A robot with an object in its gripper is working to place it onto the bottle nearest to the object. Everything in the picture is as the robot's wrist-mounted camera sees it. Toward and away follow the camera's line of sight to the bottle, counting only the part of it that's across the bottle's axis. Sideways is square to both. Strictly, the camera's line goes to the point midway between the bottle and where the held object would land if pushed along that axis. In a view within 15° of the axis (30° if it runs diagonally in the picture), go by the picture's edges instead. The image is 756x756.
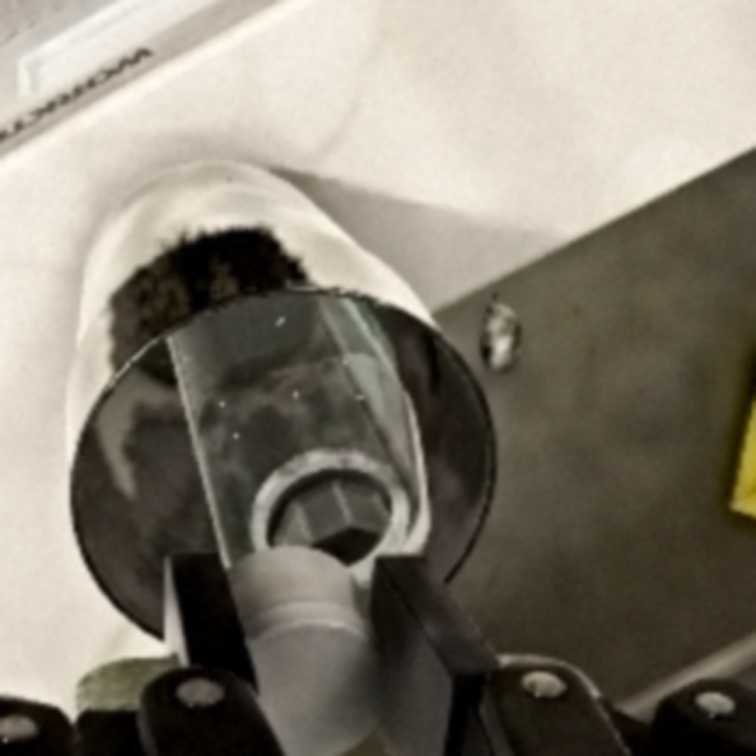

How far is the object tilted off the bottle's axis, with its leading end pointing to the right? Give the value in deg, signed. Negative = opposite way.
0

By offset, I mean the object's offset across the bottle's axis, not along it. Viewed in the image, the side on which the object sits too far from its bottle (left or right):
Left

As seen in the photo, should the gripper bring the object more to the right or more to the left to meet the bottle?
It should bring it more to the right.

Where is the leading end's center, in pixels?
(281, 615)

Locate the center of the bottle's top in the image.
(349, 572)

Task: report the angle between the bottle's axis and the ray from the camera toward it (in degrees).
36

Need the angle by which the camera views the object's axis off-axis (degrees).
36

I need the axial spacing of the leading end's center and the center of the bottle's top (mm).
5.8

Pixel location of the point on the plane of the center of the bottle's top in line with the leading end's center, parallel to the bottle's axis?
(274, 592)

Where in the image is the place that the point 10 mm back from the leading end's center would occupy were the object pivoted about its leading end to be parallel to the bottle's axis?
(293, 660)
